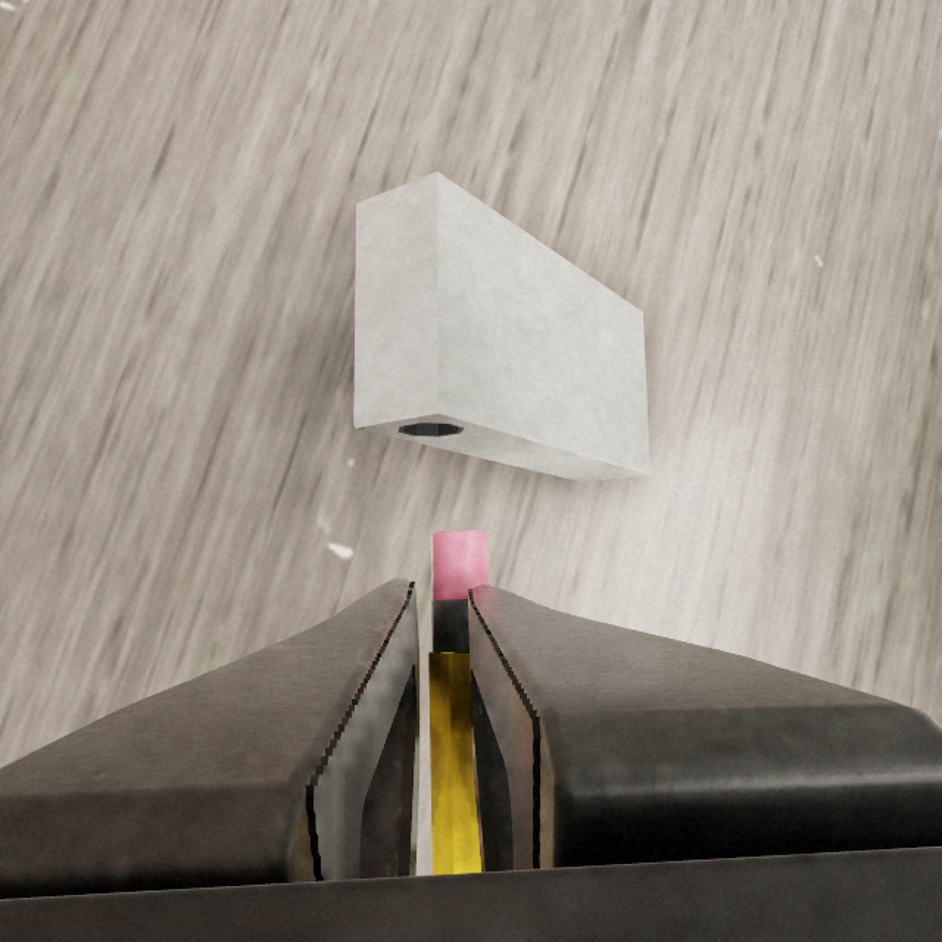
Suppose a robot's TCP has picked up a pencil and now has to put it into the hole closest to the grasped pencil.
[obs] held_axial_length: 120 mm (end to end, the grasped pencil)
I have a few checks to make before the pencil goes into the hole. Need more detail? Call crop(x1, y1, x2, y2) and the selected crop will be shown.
crop(240, 320, 640, 720)
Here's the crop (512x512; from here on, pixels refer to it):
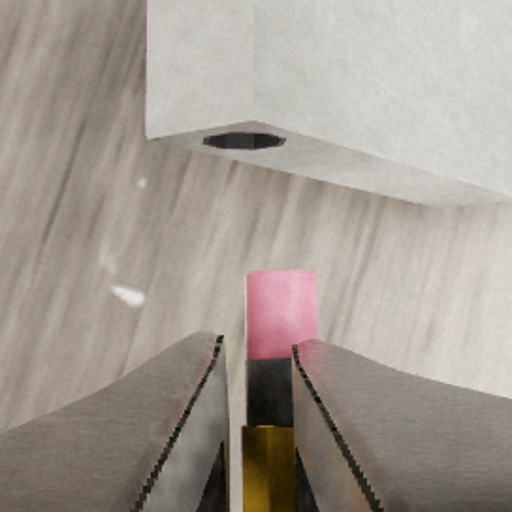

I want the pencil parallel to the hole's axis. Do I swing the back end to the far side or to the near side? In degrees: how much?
0.8° to the far side

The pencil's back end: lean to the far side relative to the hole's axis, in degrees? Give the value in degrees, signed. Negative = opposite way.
-0.8

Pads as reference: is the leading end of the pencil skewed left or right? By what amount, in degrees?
0.5° right

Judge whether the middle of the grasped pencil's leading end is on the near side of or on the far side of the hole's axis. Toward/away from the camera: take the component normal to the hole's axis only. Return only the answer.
Near side

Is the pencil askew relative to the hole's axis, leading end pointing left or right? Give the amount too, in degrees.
0.8° left

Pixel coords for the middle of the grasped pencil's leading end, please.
x=279, y=272

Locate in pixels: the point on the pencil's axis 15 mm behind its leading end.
x=283, y=413

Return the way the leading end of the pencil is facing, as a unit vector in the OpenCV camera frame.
[-0.03, -0.98, 0.17]

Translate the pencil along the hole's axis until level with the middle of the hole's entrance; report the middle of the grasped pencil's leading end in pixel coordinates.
x=278, y=126

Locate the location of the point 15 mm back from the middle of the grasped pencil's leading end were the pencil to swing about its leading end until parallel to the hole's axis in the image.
x=281, y=413
